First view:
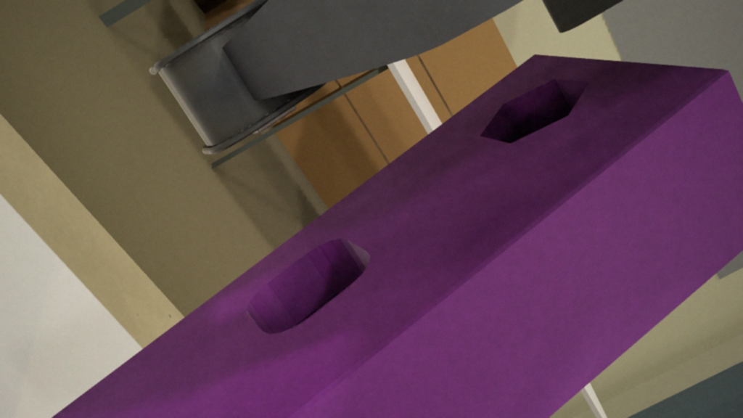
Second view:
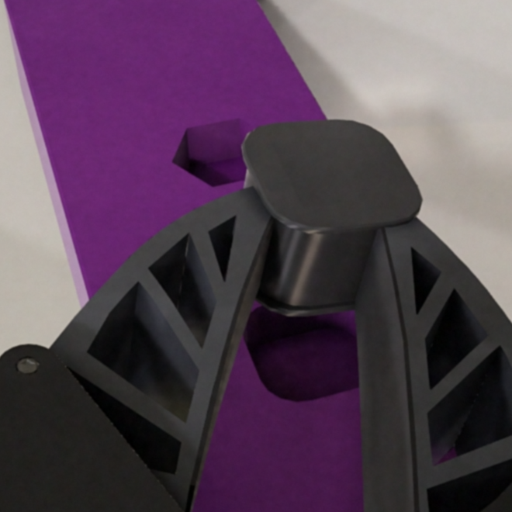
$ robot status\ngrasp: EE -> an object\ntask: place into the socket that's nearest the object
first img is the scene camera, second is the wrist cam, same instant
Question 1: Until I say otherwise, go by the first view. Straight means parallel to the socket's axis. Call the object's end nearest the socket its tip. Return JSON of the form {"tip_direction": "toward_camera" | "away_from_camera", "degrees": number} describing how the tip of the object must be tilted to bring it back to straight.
{"tip_direction": "away_from_camera", "degrees": 10}

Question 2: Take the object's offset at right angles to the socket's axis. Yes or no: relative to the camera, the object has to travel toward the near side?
No

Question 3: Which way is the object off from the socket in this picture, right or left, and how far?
Right, 12.0 mm
